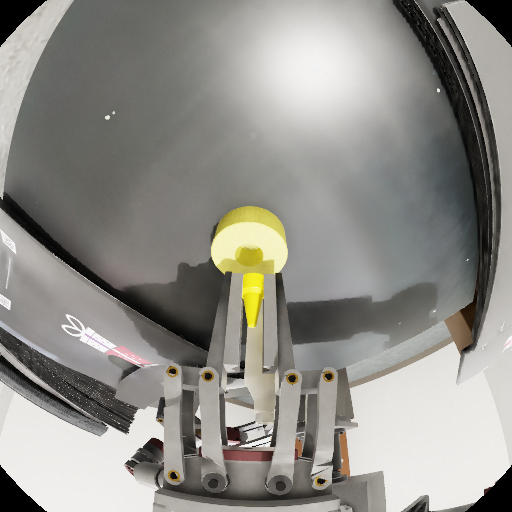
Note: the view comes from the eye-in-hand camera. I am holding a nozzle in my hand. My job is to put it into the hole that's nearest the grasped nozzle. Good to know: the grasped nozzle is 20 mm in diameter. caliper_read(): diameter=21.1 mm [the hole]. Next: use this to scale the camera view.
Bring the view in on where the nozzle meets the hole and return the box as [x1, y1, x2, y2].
[160, 240, 300, 380]
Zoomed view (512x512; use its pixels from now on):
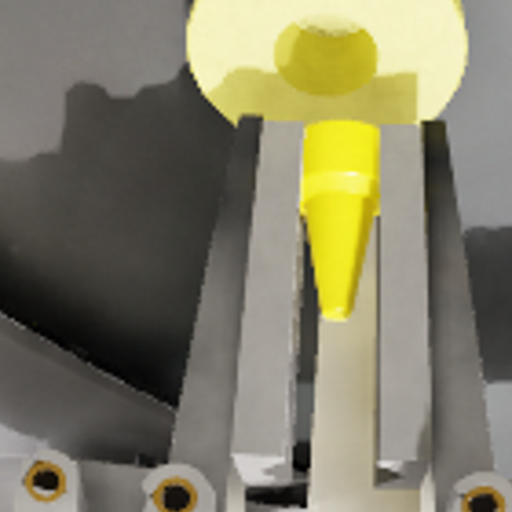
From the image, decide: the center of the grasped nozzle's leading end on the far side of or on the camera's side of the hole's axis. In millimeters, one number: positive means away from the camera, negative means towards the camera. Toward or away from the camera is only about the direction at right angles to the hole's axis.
8
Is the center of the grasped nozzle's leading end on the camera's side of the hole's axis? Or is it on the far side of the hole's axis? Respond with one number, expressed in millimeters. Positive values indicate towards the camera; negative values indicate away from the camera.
-8
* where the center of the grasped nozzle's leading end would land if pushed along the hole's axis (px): x=344, y=88
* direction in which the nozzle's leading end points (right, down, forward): [0.02, -0.80, 0.60]
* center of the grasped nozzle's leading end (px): x=341, y=145
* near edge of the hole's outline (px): x=327, y=14
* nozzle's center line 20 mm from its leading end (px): x=339, y=242
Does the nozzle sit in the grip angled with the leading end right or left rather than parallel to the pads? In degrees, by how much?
0 degrees
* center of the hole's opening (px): x=325, y=57
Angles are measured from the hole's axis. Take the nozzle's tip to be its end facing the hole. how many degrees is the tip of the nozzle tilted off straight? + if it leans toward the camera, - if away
+14°
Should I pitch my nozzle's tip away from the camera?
Yes.
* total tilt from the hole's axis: 14 degrees
